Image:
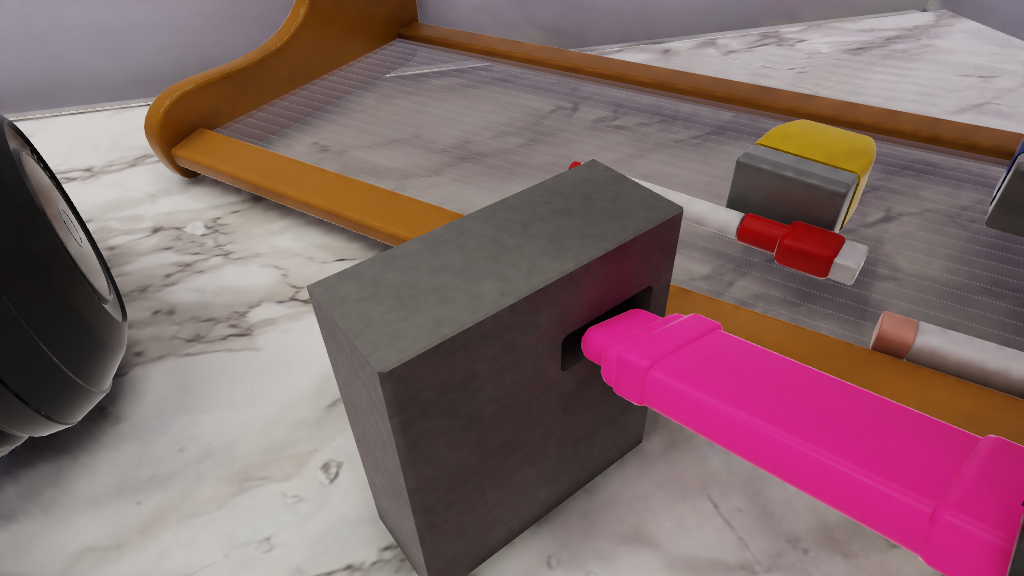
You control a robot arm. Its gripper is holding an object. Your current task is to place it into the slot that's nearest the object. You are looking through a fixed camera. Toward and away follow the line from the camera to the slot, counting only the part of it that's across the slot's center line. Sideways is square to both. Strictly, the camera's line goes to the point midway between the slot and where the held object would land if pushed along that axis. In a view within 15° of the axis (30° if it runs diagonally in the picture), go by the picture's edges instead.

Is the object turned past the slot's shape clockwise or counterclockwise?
clockwise
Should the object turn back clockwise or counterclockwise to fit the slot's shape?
counterclockwise
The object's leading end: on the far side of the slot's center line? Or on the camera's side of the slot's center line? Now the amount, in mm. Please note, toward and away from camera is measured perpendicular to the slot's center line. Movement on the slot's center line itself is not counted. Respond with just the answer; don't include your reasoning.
3.2 mm to the camera's side
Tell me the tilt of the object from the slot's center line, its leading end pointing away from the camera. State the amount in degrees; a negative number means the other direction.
5
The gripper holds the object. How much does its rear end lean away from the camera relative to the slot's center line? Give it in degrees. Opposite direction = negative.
-5
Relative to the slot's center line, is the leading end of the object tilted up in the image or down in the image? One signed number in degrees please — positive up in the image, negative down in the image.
-10
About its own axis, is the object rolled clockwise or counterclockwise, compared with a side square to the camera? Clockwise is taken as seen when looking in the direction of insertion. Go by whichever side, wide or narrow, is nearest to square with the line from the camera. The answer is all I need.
counterclockwise
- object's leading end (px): (606, 328)
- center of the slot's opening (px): (608, 327)
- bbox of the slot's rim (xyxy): [560, 282, 653, 374]
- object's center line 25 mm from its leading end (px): (709, 377)
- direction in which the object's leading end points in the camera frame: [-0.66, -0.32, 0.68]
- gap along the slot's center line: 1.7 mm
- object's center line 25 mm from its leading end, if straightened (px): (699, 400)
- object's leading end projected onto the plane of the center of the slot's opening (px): (601, 324)
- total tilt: 11°
